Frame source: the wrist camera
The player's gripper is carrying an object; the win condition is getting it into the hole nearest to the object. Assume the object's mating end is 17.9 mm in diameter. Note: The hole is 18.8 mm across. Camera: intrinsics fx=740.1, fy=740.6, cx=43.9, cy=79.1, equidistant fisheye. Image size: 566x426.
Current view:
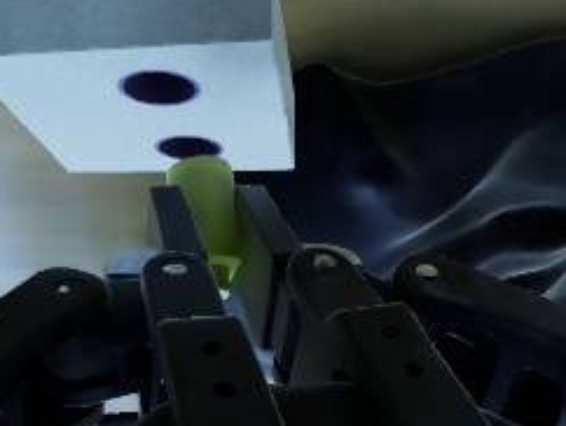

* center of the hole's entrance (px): (159, 88)
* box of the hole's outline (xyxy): [122, 72, 195, 104]
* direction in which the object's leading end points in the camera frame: [0.03, -0.80, 0.60]
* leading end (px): (199, 171)
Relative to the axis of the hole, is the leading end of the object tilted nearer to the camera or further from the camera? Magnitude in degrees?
further, 10°
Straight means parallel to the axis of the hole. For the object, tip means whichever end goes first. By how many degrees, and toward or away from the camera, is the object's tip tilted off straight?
10 degrees, away from the camera.
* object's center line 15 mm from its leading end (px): (204, 227)
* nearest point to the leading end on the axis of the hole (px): (152, 170)
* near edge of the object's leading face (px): (200, 154)
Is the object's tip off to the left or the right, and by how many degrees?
The left, 7°
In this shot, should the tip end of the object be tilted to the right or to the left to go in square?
It should be tilted to the right.
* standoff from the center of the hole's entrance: 22 mm
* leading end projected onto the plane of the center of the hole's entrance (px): (203, 89)
